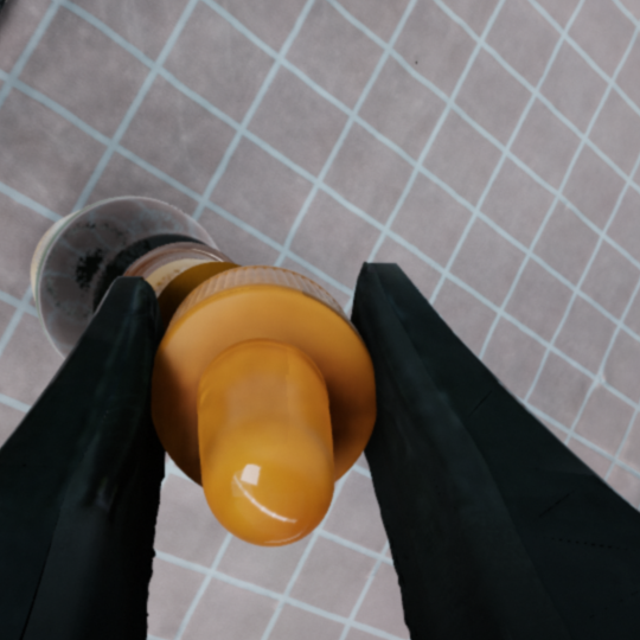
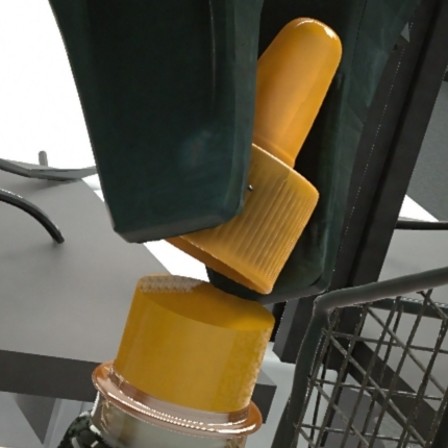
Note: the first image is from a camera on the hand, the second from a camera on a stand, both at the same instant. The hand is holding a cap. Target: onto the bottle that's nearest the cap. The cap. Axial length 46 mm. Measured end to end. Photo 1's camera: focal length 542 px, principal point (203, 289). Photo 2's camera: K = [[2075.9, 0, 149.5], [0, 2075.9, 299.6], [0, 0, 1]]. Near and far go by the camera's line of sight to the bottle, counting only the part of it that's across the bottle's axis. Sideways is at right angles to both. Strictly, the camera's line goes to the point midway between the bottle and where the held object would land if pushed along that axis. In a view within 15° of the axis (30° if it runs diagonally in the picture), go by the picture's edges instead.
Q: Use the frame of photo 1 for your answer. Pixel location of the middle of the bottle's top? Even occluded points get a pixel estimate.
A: (216, 333)

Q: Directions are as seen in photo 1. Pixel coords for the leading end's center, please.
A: (258, 361)

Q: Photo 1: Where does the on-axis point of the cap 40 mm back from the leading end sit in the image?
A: (265, 472)

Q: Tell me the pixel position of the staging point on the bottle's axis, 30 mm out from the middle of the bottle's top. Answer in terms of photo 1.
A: (301, 375)

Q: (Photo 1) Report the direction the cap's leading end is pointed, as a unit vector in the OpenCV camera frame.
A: [0.09, -0.12, 0.99]

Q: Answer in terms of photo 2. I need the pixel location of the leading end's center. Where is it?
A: (190, 249)

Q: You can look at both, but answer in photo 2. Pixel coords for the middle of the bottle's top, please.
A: (206, 301)

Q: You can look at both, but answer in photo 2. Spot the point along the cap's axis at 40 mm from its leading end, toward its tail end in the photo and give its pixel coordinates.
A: (305, 54)

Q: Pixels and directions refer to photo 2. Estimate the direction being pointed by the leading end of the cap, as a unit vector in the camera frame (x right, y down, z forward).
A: [-0.51, 0.86, -0.04]

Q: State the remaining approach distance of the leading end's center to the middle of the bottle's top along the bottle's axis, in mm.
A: 8.6 mm

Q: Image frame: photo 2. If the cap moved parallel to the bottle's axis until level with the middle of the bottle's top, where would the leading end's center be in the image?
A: (177, 294)

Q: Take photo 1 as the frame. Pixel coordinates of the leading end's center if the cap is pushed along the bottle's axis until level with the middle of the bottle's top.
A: (238, 350)

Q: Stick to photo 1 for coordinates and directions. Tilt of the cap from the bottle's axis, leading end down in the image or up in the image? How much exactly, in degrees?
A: Up, 12 degrees

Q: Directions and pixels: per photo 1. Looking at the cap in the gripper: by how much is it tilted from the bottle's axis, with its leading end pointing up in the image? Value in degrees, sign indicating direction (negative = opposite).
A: 12

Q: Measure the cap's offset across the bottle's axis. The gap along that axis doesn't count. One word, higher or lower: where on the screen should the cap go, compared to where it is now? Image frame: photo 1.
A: higher

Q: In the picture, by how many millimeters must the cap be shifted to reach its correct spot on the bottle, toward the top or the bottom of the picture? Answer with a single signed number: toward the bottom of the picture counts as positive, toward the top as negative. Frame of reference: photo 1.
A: -0.9 mm

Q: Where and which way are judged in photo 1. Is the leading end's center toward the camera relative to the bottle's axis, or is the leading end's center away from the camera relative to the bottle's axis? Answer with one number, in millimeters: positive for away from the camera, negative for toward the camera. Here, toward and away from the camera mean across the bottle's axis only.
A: 5.2

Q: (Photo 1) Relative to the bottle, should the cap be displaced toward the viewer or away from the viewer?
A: Toward the viewer

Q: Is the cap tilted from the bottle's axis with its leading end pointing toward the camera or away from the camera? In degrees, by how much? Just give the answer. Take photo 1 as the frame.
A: Away, 21 degrees

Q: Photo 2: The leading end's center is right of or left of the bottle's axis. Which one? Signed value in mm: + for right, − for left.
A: -5.2

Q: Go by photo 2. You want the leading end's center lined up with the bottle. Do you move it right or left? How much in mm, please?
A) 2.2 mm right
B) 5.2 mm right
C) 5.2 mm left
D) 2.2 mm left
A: B

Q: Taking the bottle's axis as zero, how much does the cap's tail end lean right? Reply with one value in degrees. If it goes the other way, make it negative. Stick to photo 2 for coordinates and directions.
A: 14

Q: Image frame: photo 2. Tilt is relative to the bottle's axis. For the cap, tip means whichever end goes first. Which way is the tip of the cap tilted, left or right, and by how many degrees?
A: Left, 14 degrees
